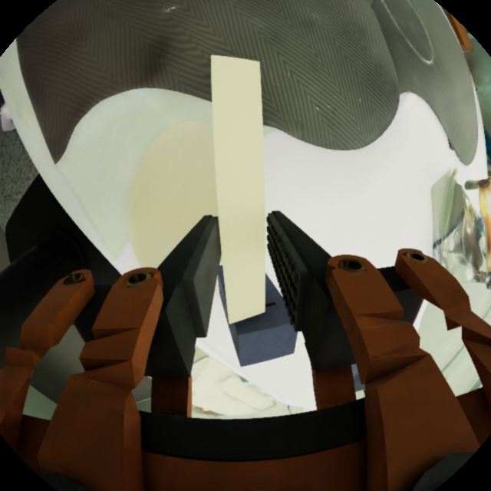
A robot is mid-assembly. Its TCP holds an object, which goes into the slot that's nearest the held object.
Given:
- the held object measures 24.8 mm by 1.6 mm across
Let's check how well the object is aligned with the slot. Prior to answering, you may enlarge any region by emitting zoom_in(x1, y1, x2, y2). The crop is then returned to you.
zoom_in(140, 130, 350, 340)
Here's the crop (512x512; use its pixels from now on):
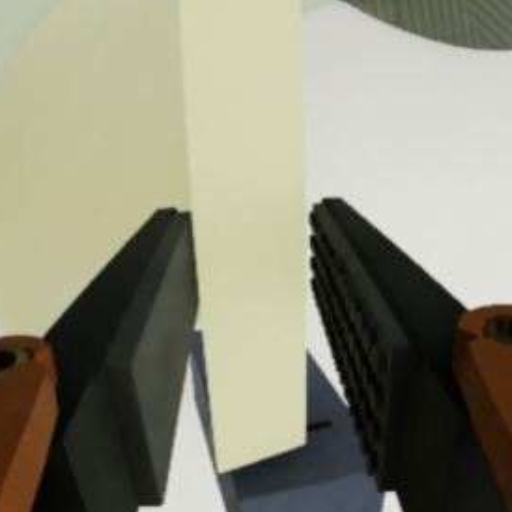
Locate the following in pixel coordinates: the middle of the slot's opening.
[289, 432]
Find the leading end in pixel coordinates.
[262, 458]
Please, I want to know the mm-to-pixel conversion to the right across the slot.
3.5
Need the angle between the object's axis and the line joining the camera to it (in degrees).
48°
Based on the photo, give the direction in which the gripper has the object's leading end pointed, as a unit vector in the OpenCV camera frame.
[0.04, 0.92, 0.38]
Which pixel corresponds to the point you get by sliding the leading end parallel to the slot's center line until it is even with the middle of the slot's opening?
[262, 467]
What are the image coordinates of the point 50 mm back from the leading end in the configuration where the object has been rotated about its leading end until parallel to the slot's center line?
[256, 280]
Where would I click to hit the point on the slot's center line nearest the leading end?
[289, 422]
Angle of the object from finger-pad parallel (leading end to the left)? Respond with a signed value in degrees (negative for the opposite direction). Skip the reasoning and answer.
+1
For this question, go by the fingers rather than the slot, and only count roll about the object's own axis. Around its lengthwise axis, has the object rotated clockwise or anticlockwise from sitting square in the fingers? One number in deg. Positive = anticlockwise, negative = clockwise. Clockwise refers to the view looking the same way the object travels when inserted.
+24
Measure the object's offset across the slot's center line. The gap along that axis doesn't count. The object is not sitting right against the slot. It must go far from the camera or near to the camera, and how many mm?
Far from the camera, by 15 mm.
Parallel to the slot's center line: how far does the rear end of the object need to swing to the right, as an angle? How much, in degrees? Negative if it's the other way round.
+1
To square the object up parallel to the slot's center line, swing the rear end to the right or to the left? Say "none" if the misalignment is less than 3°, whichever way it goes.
none
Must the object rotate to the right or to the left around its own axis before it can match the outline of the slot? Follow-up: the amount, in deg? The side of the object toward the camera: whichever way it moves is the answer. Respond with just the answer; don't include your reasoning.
Left, 11°
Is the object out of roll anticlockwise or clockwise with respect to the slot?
Anticlockwise
